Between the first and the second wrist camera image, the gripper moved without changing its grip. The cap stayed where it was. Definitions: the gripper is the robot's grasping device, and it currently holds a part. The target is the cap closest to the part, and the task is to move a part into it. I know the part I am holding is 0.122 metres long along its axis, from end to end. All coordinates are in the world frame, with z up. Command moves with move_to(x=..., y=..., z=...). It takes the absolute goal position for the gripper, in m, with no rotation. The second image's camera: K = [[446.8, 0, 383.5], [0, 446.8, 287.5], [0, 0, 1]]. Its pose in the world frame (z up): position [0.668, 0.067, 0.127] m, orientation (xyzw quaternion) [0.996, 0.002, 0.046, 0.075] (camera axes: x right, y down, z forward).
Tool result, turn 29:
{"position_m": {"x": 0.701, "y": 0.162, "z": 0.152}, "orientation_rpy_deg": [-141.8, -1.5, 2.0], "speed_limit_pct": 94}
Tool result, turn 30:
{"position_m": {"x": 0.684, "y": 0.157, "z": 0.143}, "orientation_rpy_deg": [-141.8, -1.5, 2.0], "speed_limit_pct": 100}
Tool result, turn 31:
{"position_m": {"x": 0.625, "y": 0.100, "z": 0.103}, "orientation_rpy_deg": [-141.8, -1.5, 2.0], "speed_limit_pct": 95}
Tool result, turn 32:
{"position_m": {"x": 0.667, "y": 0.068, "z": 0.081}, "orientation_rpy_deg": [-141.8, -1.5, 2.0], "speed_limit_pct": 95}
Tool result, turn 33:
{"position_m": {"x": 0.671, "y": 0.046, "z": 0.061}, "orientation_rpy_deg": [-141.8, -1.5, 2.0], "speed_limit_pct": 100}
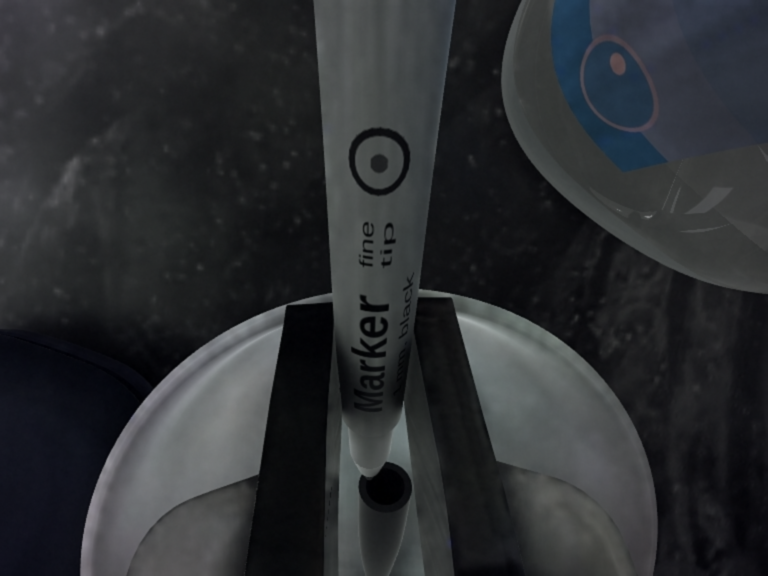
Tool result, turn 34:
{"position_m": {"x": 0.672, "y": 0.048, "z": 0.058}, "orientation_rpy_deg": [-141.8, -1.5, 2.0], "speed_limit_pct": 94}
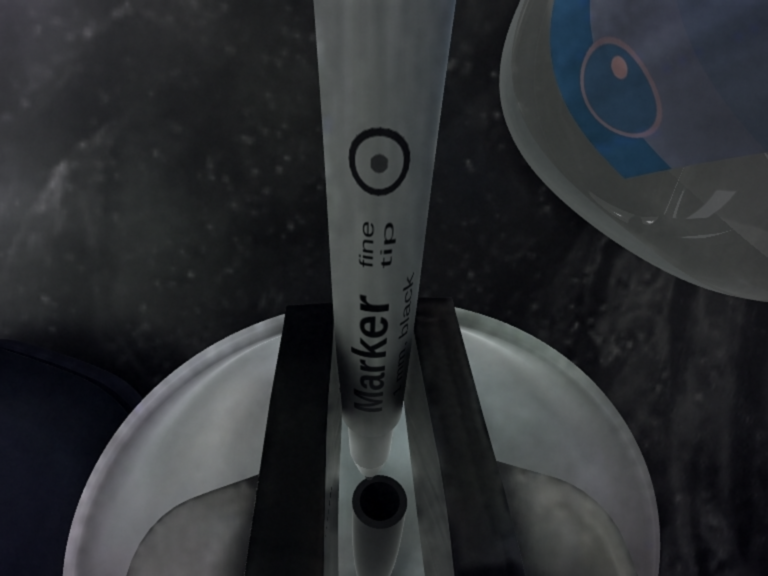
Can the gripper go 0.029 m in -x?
move_to(x=0.643, y=0.048, z=0.058)
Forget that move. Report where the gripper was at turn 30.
{"x": 0.684, "y": 0.157, "z": 0.143}
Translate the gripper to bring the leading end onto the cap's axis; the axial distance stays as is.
move_to(x=0.674, y=0.046, z=0.061)
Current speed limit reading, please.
94%
